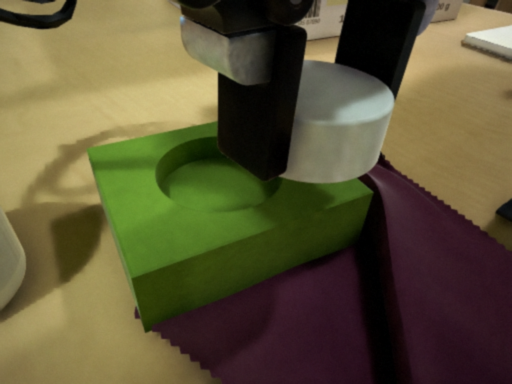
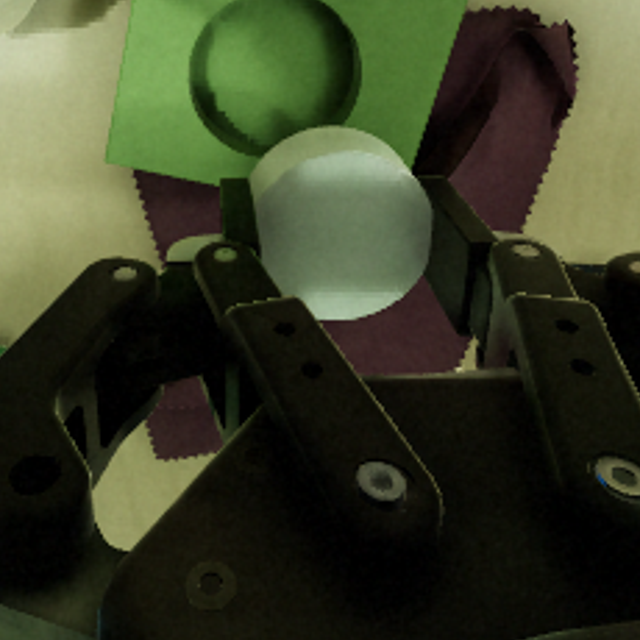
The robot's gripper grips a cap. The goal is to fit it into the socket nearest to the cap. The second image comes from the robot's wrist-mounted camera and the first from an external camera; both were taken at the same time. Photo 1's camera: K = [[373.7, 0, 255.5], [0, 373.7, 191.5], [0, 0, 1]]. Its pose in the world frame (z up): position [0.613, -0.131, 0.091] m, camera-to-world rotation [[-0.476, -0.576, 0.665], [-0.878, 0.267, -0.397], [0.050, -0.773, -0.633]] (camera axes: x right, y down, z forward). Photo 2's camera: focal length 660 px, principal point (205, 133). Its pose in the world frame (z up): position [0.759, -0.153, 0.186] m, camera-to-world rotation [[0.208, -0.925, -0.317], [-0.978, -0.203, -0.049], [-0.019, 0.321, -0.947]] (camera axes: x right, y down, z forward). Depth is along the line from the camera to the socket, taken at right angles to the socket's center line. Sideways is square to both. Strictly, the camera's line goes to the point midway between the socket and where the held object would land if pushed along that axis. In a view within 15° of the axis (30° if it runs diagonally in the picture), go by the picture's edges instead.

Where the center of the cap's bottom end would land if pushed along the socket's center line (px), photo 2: (315, 174)
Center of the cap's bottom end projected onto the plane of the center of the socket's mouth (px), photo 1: (298, 195)
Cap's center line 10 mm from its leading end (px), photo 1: (312, 112)
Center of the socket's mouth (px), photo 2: (274, 77)
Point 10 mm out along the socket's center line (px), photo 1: (220, 146)
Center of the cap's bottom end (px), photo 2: (327, 207)
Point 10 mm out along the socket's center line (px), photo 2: (277, 86)
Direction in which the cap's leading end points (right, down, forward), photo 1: [-0.06, 0.78, 0.62]
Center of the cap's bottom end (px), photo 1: (307, 141)
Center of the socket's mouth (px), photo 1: (220, 169)
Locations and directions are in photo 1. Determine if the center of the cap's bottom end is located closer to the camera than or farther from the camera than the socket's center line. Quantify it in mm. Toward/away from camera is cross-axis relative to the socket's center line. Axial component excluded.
12 mm closer
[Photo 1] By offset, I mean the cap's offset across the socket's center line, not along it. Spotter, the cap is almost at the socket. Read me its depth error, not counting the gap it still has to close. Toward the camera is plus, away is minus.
+12 mm
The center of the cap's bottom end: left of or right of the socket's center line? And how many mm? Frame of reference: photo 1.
29 mm right
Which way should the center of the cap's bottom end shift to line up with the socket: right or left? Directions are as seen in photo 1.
Left
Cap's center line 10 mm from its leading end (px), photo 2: (334, 224)
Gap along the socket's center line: 22 mm
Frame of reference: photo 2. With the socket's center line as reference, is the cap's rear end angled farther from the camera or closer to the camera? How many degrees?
0 deg
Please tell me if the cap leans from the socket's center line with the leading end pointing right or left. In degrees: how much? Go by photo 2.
1 deg left
